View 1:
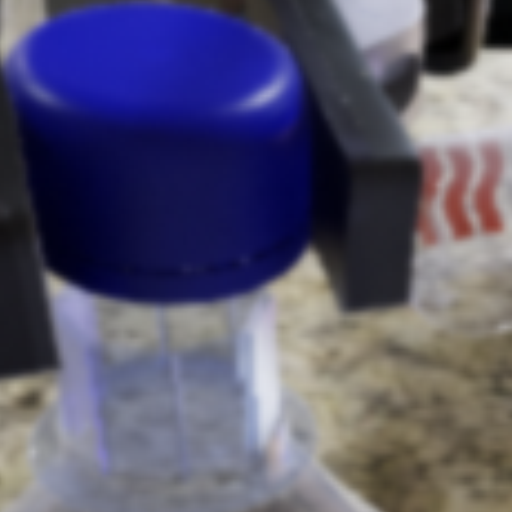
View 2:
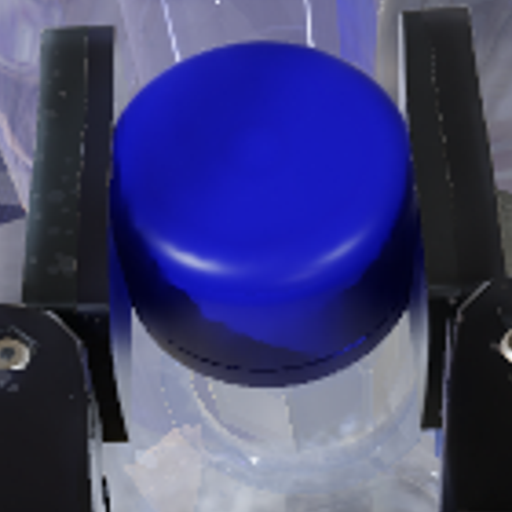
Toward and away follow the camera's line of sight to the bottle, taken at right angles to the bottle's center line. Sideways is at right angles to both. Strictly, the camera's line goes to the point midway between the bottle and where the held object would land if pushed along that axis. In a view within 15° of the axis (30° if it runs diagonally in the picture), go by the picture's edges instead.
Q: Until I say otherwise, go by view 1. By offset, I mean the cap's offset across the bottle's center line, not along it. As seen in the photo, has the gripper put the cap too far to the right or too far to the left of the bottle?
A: It has put it too far to the right.

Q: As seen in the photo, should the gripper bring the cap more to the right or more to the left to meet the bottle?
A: It should bring it more to the left.

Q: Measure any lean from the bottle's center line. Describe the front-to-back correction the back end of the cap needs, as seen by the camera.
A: Leaning away from the camera
